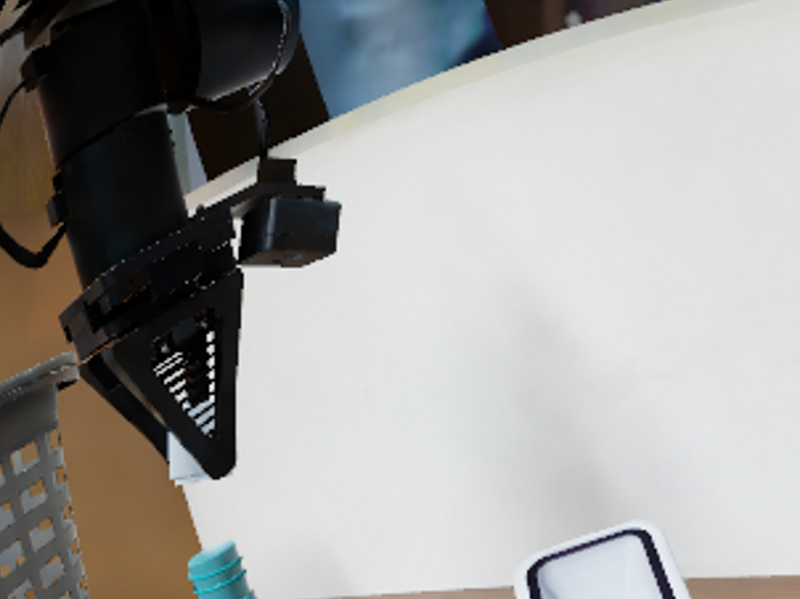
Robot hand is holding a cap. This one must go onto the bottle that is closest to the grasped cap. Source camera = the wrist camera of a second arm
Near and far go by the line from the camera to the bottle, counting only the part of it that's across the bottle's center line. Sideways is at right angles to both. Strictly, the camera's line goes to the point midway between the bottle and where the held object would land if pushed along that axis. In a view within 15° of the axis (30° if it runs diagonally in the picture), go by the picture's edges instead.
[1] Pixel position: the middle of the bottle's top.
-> [210, 551]
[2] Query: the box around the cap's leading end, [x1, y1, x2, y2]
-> [174, 475, 232, 486]
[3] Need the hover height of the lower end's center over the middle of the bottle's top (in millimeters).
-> 30
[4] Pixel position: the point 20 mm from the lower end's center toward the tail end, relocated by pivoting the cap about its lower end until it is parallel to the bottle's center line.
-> [192, 436]
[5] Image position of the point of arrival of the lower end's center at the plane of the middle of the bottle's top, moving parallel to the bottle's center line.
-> [222, 544]
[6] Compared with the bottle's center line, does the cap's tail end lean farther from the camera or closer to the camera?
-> farther
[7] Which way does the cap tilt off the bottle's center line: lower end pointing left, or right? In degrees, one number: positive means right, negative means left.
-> -14
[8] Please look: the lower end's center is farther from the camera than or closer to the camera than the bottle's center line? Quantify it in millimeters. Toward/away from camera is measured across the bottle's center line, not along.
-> Can't tell exactly from this view: somewhere between 4 mm closer and 25 mm farther. I'd look again from closer, or from another side.
